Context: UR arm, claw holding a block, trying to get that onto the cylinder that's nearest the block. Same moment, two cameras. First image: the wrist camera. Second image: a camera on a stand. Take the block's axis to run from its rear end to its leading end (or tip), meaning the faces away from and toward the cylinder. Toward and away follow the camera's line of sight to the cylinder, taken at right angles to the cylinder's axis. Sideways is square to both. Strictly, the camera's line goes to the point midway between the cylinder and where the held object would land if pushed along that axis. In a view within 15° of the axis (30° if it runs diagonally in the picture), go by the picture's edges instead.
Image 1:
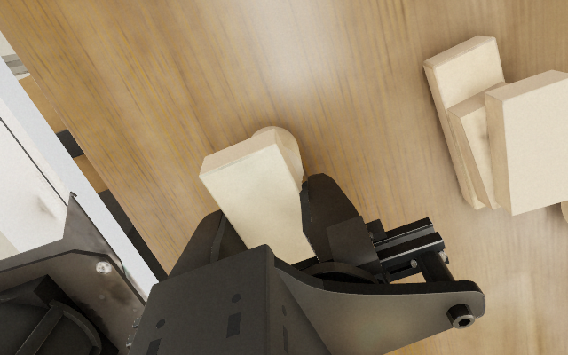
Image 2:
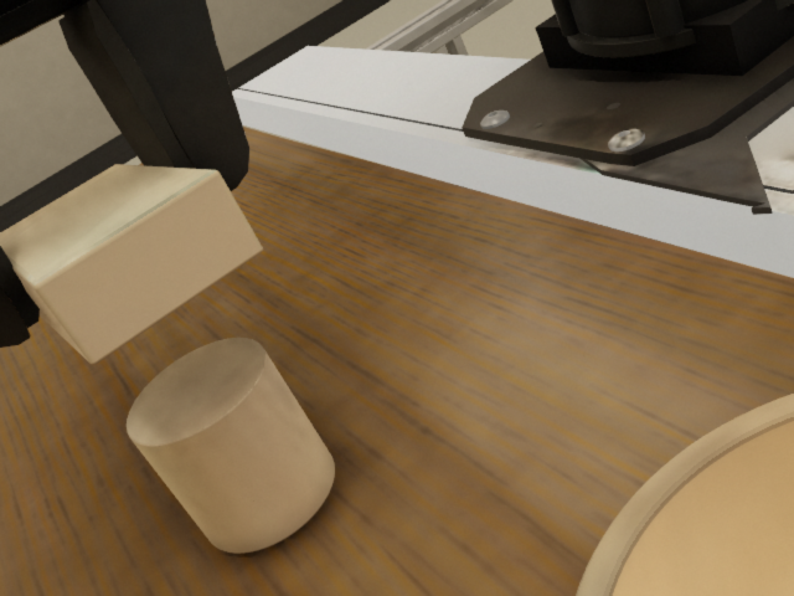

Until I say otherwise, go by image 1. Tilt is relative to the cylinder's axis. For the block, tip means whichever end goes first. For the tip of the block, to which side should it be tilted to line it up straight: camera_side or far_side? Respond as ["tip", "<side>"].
["tip", "far_side"]
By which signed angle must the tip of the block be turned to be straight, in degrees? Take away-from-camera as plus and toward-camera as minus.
+5°
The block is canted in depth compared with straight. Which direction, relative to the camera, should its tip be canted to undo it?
Away from the camera
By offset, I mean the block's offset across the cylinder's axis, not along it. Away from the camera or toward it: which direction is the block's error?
Away from the camera.
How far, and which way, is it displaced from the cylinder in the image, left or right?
1 mm left
